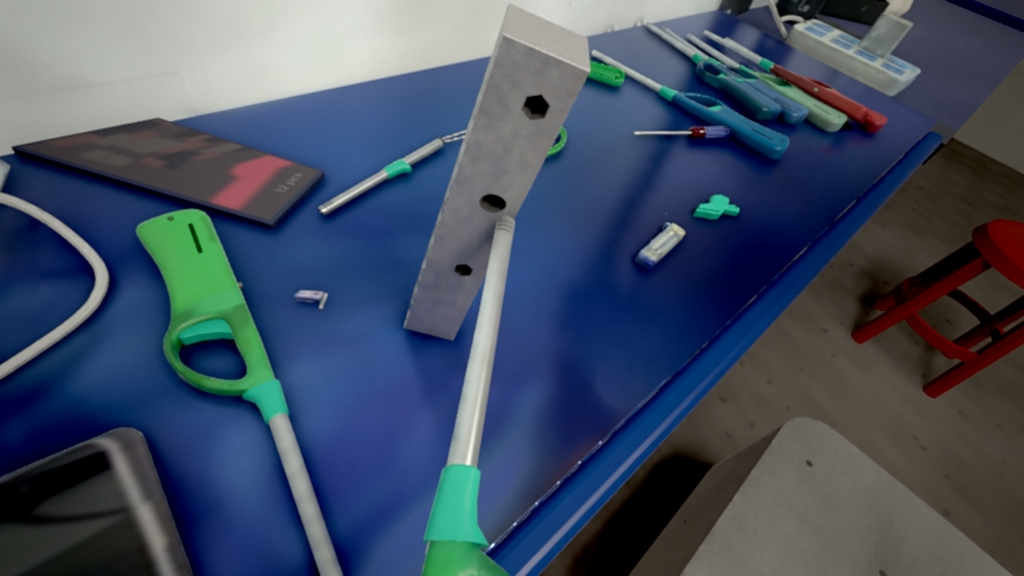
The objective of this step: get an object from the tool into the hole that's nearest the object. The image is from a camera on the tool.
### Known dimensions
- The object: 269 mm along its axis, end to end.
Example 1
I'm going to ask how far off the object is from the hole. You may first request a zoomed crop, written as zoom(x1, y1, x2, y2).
zoom(450, 170, 550, 270)
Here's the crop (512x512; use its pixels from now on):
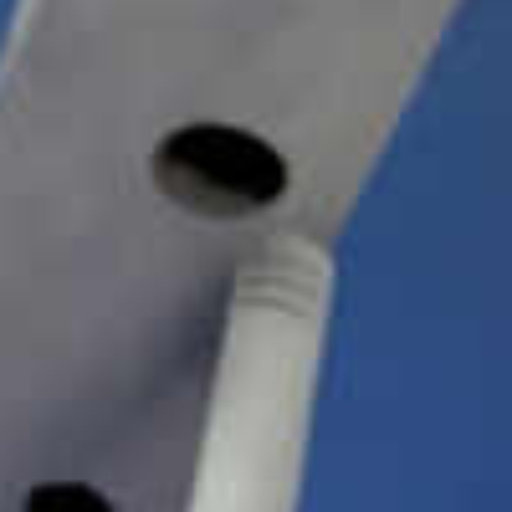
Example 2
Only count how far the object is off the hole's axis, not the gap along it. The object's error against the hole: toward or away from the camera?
Away
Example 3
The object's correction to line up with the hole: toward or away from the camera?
Toward
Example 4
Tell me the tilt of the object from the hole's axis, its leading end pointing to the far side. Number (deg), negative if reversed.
-1
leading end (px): (288, 256)
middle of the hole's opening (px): (220, 171)
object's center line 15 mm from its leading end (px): (271, 380)
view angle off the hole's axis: 40 deg
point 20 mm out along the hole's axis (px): (197, 332)
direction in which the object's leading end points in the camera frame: [0.09, -0.78, 0.62]
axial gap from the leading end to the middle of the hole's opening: 0.29 cm
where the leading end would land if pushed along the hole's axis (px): (291, 234)
